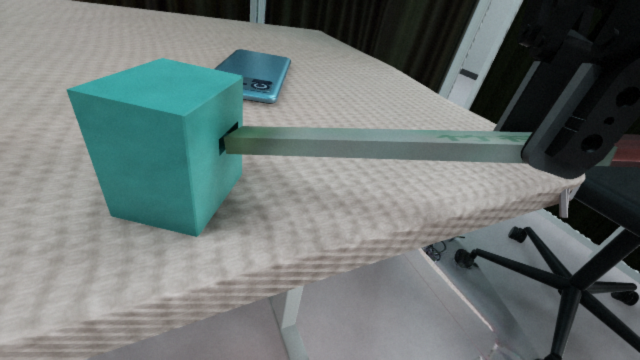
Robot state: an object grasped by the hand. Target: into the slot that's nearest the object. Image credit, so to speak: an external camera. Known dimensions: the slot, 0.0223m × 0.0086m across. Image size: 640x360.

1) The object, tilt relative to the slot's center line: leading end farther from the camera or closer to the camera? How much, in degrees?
Farther, 4°
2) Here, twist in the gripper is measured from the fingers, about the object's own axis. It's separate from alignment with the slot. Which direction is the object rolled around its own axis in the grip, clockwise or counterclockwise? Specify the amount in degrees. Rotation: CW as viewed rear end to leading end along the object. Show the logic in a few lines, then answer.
Across its leading end, its midline runs from [233, 131] to [235, 146]
Square in the fingers, that would run from [233, 131] to [235, 146]
So it's rolled about 0°
=> 0°
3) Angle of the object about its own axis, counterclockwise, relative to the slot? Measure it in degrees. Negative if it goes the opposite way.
-10
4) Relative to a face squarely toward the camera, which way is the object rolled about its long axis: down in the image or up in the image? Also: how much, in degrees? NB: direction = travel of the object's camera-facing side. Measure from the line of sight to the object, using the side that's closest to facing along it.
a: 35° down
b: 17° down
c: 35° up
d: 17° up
b
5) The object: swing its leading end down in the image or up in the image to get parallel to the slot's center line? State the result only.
Up
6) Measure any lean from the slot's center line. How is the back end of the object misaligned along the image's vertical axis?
Tilted up
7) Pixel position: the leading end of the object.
[234, 139]
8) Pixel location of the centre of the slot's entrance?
[229, 137]
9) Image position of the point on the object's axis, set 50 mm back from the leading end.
[338, 141]
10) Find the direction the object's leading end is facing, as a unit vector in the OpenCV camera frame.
[-0.99, -0.04, 0.11]
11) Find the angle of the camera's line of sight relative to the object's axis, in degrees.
67°
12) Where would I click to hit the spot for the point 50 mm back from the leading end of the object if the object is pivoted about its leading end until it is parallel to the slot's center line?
[335, 162]
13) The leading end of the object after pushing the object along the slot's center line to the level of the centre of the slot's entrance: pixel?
[228, 137]
